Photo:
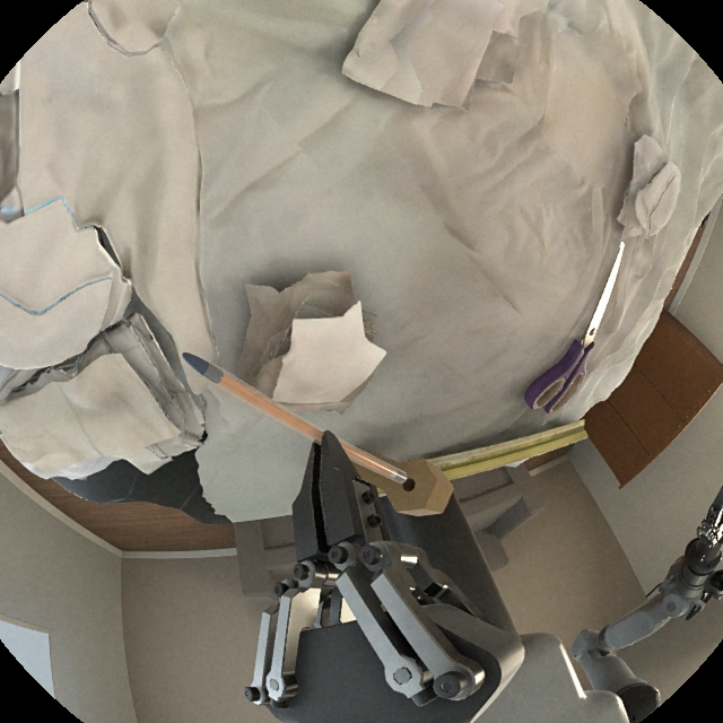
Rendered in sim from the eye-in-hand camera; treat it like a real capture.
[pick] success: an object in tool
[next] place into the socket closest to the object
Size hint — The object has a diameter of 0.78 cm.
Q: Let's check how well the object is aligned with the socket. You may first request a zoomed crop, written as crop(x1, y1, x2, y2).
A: crop(340, 420, 460, 540)
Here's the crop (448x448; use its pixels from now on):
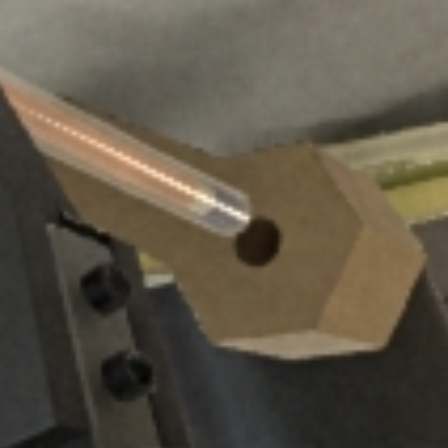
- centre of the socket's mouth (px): (257, 241)
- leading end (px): (234, 215)
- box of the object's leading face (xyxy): [214, 193, 253, 237]
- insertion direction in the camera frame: [0.57, 0.48, 0.67]
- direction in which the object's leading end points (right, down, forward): [0.65, 0.52, 0.55]
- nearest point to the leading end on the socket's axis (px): (188, 215)
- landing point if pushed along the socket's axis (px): (300, 241)
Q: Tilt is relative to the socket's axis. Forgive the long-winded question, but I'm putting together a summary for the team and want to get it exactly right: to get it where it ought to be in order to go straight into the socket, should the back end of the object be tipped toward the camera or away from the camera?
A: Toward
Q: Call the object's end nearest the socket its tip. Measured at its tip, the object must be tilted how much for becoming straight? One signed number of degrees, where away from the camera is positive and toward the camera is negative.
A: +8.4°
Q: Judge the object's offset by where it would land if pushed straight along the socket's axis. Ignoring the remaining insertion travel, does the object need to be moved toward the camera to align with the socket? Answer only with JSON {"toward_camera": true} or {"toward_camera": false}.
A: {"toward_camera": false}
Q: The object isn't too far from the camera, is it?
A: No, it isn't.
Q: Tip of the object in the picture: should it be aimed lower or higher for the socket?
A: higher
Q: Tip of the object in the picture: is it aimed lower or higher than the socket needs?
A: lower
